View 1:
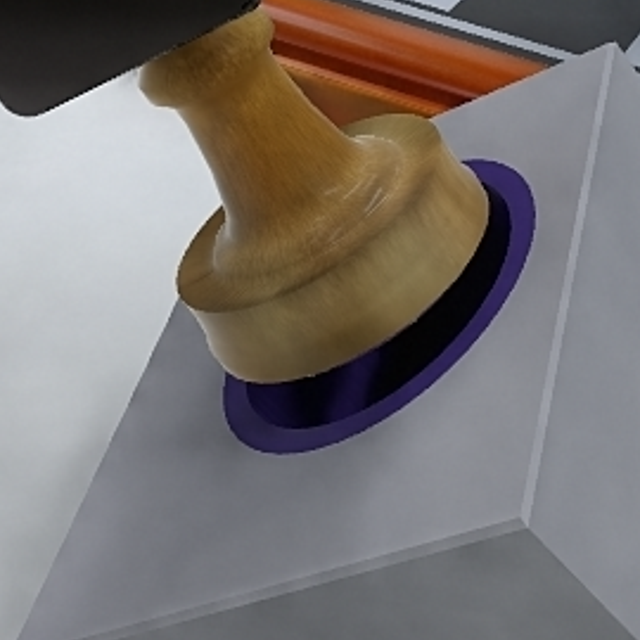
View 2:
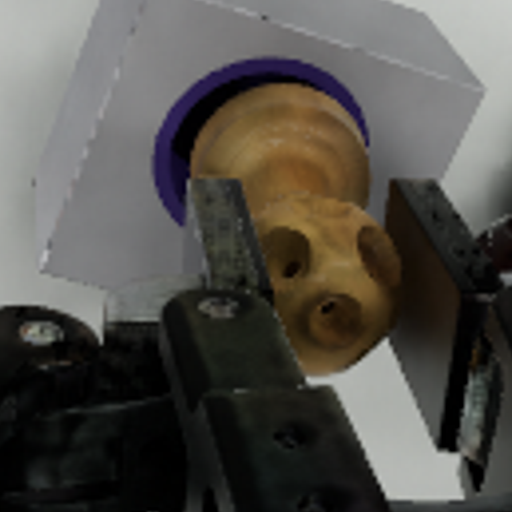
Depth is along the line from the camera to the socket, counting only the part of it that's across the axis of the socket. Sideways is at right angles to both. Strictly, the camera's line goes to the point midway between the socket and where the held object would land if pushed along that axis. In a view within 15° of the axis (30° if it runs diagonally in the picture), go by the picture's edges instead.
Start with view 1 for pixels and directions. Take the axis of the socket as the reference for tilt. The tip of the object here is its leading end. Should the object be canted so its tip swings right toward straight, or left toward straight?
Right

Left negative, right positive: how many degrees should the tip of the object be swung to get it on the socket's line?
7°

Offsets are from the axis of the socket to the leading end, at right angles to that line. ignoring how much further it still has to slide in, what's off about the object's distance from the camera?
it's too close

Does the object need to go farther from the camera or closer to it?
Farther from the camera, by 2 mm.
